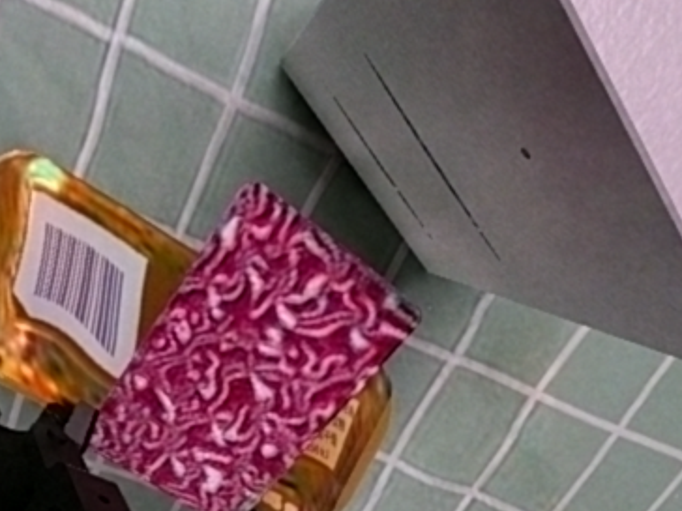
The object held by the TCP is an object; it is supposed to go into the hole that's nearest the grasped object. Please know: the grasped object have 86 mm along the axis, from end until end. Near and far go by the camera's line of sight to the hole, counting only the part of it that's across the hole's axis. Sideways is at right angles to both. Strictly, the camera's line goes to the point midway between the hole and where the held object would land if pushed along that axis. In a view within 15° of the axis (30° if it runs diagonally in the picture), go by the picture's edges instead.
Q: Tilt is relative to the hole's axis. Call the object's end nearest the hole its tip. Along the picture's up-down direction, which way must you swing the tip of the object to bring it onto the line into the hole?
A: Downward
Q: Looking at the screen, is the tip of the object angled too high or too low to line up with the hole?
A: Too high
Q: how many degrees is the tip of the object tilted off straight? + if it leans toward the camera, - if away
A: +10°
